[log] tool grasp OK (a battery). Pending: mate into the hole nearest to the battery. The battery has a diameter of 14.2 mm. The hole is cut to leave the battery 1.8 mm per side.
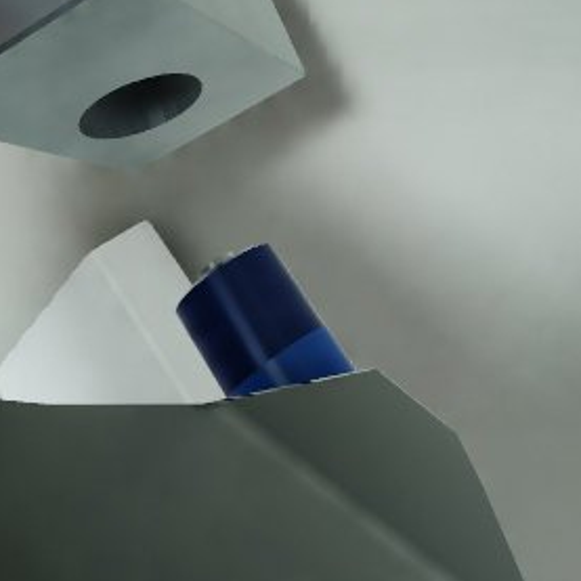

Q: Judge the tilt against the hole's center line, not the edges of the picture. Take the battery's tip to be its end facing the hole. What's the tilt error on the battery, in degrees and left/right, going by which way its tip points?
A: 13° left
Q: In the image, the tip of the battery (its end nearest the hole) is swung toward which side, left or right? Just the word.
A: left
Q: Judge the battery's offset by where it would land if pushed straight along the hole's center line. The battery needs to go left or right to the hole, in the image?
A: Left
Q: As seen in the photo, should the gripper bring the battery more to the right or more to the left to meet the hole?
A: It should bring it more to the left.
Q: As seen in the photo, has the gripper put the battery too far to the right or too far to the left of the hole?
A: It has put it too far to the right.
